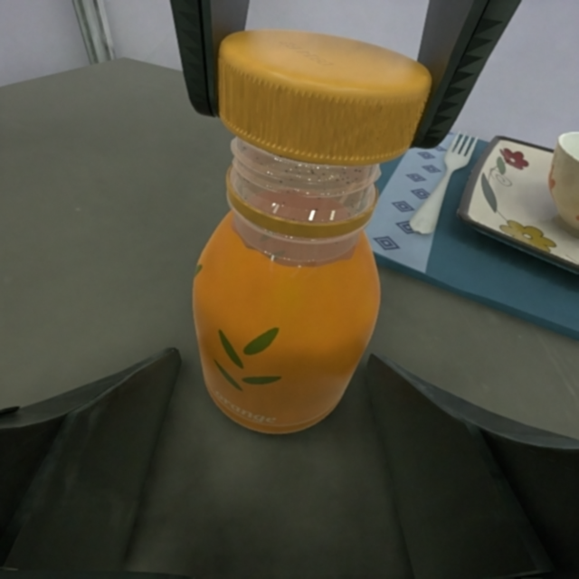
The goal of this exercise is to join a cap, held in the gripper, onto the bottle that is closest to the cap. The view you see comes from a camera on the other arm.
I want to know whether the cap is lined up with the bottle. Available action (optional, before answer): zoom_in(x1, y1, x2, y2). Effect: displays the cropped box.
zoom_in(130, 0, 440, 310)
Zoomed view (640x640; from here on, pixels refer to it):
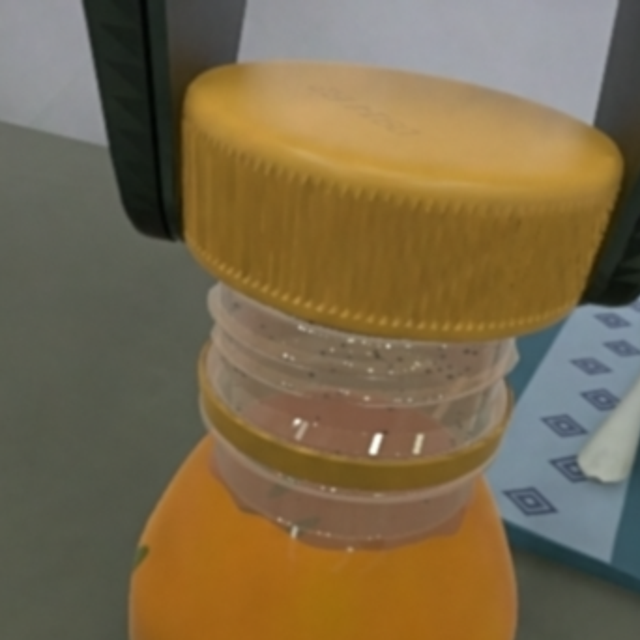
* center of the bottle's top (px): (372, 274)
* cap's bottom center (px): (385, 248)
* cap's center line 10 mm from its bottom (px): (404, 134)
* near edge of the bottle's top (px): (361, 342)
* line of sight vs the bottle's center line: 70°
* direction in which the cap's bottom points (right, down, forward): [-0.12, 0.68, 0.73]
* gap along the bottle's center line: 4.6 mm
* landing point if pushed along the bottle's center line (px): (378, 293)
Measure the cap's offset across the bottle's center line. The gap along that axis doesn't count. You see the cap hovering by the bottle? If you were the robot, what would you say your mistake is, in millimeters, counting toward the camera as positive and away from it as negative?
+5.1 mm
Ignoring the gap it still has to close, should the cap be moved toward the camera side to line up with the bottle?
No
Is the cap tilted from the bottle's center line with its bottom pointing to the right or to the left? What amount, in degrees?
left, 1°
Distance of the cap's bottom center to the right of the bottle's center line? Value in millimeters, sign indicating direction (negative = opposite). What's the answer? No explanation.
0.9
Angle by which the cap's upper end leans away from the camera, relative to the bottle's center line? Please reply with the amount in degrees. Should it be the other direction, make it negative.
-1
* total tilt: 1°
